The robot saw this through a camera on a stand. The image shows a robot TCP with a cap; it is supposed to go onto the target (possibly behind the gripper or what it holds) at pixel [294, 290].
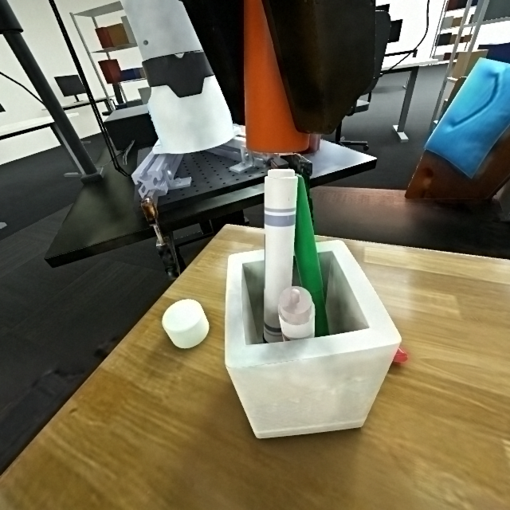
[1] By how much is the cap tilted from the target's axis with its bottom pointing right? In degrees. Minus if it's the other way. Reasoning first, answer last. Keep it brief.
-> Bottom at [276, 147]
10 mm back along its center line: [278, 101]
If it were straight, that would be at [273, 101]
The difference has a component of 4.6 px right
At about 4.36 px/mm, that's 4.6 / 4.36 = 1.1 mm
Its top leans asin(1.1 / 10) = 6° that way, so its bottom points left
Answer: -6

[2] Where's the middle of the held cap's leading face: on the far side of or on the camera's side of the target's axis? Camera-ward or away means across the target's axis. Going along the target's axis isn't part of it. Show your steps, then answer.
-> Bottom at [276, 147], target at [294, 290]
Gap along the axis ≈ 46.5 mm
Pushed straight on, it lands at [285, 276]
Its miss has a component of 14.8 px away from the camera
Scale that way ≈ 1.99 px/mm
Offset = 14.8 / 1.99 = 7.4 mm
Answer: Far side

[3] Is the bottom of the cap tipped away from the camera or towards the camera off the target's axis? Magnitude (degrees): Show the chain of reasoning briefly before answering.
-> If it were straight, the cap would be seen about 75° from end-on
It's seen about 81° from end-on
Its top leans 81 - 75 = 6° away from the camera, so its bottom points towards the camera
Answer: Towards, 6°

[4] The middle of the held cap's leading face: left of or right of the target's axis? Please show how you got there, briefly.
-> Bottom at [276, 147], target at [294, 290]
Gap along the axis ≈ 46.5 mm
Pushed straight on, it lands at [285, 276]
Its miss has a component of 8.7 px left
Scale that way ≈ 2.75 px/mm
Offset = 8.7 / 2.75 = 3.2 mm
Answer: Left
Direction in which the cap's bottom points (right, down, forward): [0.01, 0.84, 0.55]
